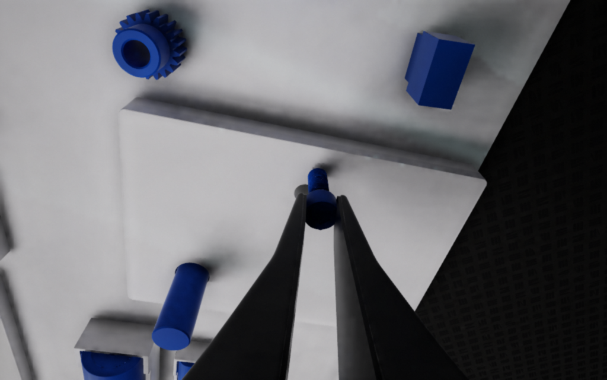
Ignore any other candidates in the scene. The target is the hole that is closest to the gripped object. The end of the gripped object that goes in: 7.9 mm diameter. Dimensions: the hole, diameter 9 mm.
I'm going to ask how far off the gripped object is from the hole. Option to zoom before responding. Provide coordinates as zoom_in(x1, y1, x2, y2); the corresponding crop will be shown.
zoom_in(240, 110, 370, 240)
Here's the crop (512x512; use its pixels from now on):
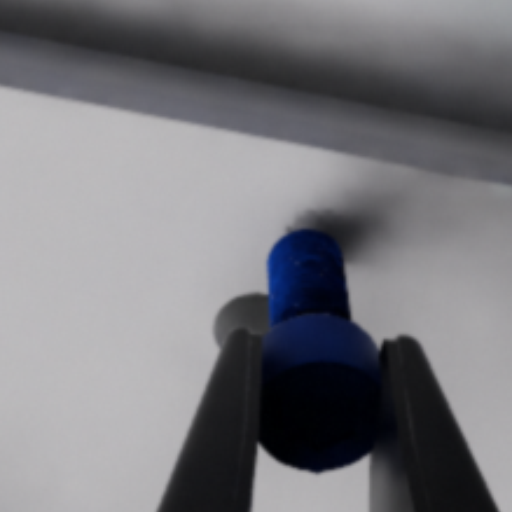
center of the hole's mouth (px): x=255, y=329
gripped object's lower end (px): x=304, y=259
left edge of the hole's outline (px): x=214, y=332
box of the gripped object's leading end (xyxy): [266, 226, 343, 292]
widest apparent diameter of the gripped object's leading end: 76 px
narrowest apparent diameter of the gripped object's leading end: 65 px
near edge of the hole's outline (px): x=253, y=294
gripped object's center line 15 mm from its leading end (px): x=312, y=338
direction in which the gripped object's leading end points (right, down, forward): [-0.02, -0.54, 0.84]
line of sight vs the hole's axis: 33 deg
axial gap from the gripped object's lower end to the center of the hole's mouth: 1.6 mm
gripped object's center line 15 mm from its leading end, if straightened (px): x=312, y=337

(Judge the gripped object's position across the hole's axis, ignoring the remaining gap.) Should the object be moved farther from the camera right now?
Yes

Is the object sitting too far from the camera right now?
No

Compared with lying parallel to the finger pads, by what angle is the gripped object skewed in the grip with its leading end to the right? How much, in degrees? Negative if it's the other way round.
-3

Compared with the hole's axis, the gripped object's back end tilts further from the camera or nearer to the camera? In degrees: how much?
0 deg
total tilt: 0 deg
